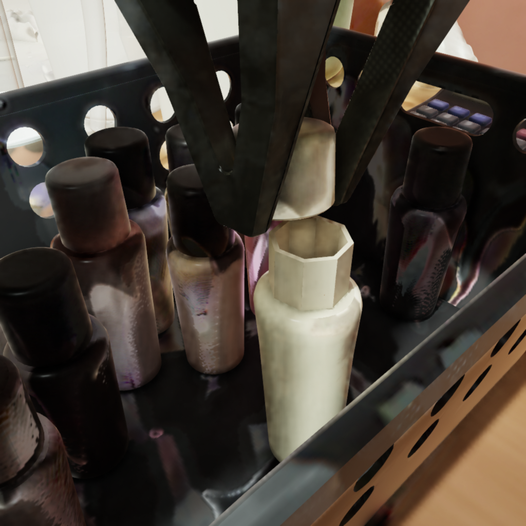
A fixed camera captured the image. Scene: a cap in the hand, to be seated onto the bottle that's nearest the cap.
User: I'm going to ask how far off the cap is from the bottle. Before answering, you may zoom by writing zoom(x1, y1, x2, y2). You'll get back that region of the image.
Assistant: zoom(150, 130, 410, 390)
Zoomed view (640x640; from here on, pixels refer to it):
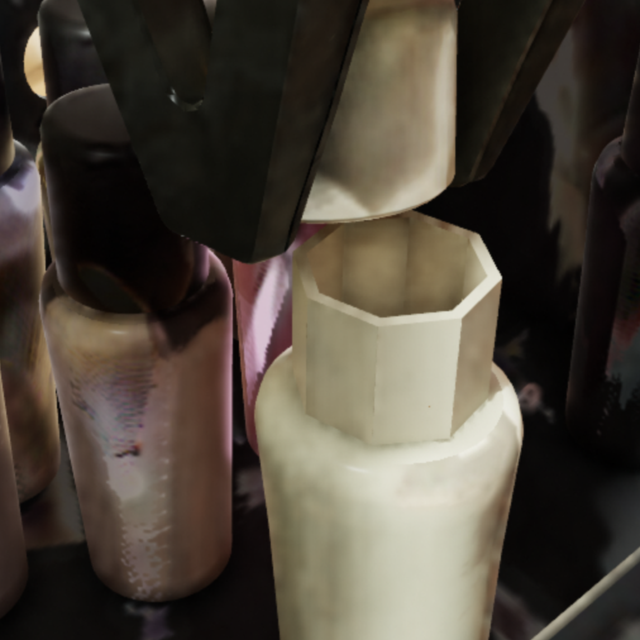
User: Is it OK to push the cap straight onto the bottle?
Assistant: No. Tilt the cap's top 12.5° closer to the camera, pivoting on its leading end. Move the cap 8 mm right and 4 mm closer to the camera. Then push it straight on.
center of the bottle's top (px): [395, 264]
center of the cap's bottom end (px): [326, 181]
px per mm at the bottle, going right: 9.4
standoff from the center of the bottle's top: 8 mm
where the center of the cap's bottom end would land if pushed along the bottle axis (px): [324, 243]
